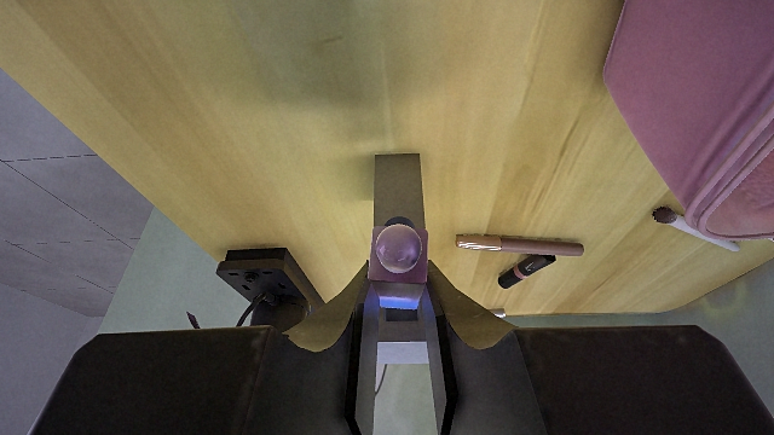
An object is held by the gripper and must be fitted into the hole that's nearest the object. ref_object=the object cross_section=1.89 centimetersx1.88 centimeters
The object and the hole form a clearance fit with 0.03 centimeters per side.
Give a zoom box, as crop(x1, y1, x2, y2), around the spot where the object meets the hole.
crop(360, 180, 540, 360)
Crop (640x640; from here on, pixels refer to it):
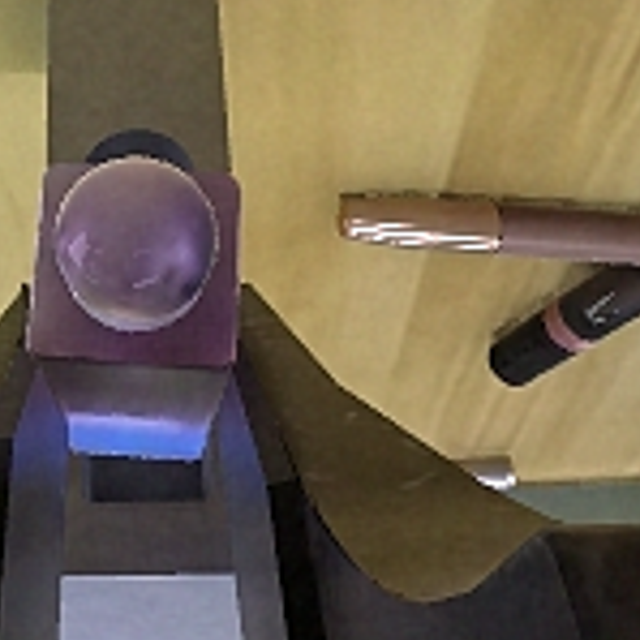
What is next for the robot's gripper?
Tilt the object's back end 12.1° away from the viewer, pivoting on its leading end. Turn it 5.2° anticlockwise, as seen from its back end. Move the object 1 mm to the right and 3 mm toward the viewer. Then guide it straight in.
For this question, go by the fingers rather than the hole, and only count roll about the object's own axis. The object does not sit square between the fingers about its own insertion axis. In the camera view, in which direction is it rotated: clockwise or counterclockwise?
Clockwise
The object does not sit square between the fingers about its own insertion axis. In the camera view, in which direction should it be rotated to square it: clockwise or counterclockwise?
Counterclockwise
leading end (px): (138, 390)
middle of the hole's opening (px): (145, 437)
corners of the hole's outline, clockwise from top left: (80, 377), (207, 374), (214, 500), (80, 503)
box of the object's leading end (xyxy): [68, 321, 206, 461]
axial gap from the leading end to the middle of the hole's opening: 12 mm
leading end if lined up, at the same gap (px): (144, 406)
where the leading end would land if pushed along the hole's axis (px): (140, 420)
